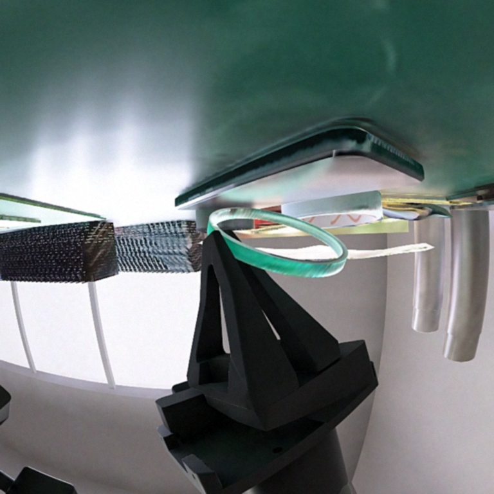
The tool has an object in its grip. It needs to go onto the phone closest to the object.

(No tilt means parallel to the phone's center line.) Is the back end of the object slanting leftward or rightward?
It slants leftward.
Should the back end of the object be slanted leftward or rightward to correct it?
It should be slanted rightward.
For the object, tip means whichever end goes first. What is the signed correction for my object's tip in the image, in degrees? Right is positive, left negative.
-17°
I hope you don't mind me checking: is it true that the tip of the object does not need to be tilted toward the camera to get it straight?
Yes
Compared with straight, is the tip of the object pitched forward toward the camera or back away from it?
The tip is pitched forward toward the camera.
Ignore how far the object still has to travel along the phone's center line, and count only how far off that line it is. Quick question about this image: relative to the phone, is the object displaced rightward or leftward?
It's displaced rightward.
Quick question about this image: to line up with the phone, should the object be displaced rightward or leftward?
It should be displaced leftward.
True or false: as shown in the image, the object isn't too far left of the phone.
True
